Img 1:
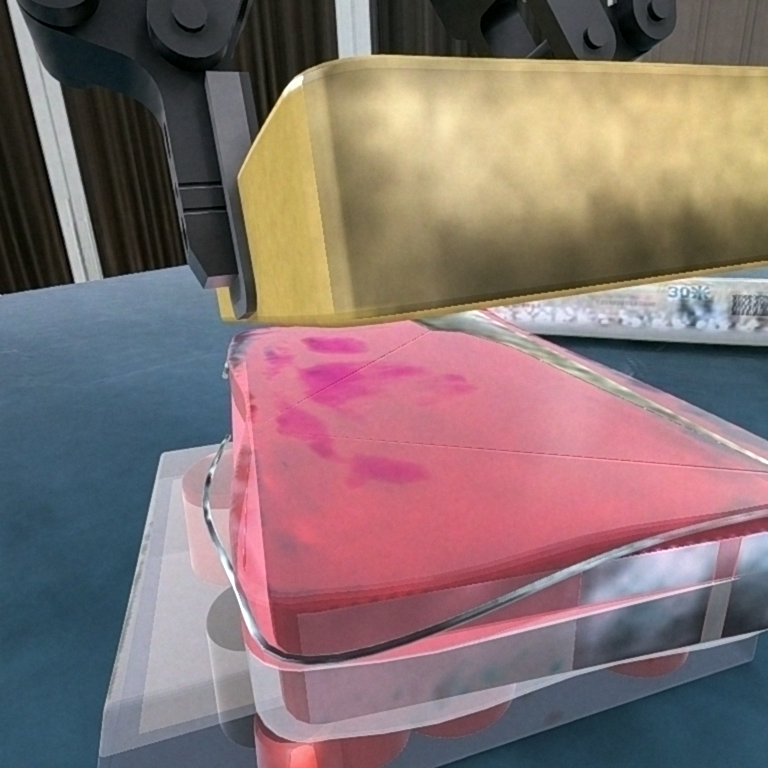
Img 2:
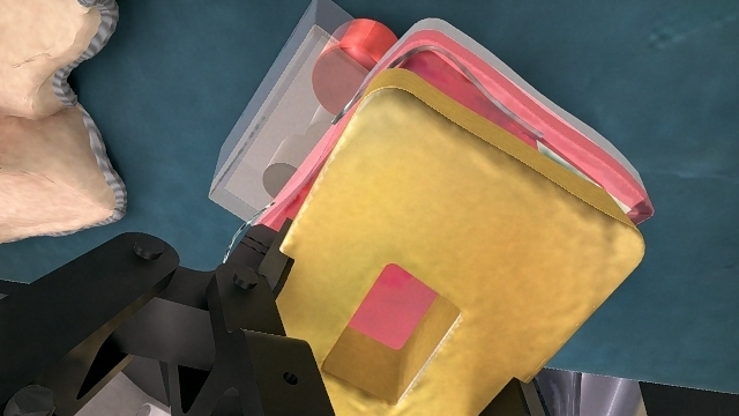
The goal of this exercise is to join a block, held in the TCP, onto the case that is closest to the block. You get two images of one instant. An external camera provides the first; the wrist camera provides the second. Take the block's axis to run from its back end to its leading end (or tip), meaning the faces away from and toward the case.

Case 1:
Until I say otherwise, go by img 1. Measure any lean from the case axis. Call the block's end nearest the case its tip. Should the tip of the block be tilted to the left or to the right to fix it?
The tip should be tilted to the left.
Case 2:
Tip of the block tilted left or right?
Right
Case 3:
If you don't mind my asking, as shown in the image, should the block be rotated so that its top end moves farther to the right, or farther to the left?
Its top end should move 5° farther to the right.
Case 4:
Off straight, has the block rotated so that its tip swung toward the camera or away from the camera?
Toward the camera
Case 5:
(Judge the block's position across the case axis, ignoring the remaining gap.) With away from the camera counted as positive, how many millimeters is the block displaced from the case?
1.0 mm
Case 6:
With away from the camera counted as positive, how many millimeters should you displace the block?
-1.0 mm
